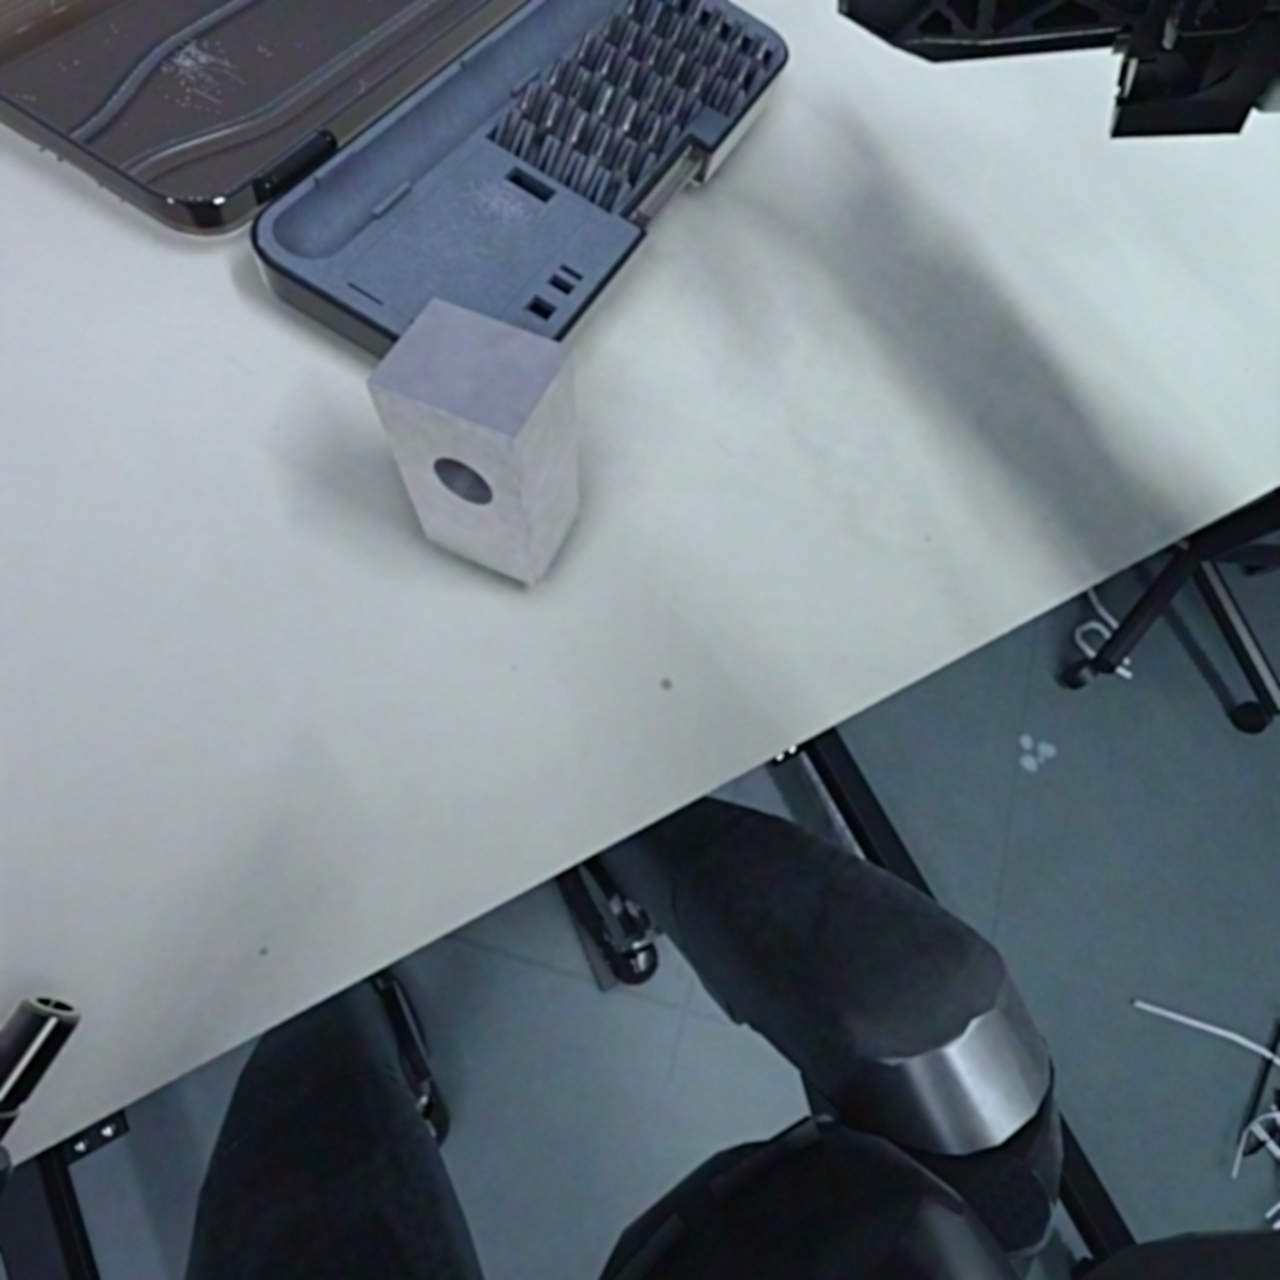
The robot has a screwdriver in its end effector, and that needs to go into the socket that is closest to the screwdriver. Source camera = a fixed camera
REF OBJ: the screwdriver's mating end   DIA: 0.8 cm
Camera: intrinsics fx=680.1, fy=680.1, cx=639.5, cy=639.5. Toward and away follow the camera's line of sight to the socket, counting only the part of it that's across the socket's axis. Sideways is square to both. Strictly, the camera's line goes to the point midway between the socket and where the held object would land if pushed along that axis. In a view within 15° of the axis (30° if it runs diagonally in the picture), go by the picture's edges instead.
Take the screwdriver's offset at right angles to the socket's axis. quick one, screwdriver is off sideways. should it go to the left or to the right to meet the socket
to the right
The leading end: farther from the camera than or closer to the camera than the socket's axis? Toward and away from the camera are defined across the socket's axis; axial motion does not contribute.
closer
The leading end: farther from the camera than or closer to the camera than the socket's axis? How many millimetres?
closer, 6 mm
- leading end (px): (55,1004)
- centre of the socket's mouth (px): (463,482)
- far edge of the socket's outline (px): (454,494)
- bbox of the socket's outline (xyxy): [433, 457, 493, 504]
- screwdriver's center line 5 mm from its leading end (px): (26,1046)
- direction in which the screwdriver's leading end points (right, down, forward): [0.36, -0.82, 0.44]
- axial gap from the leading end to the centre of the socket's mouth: 102 mm
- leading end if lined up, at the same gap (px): (112,1007)
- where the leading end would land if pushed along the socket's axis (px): (444,449)
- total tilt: 2 degrees
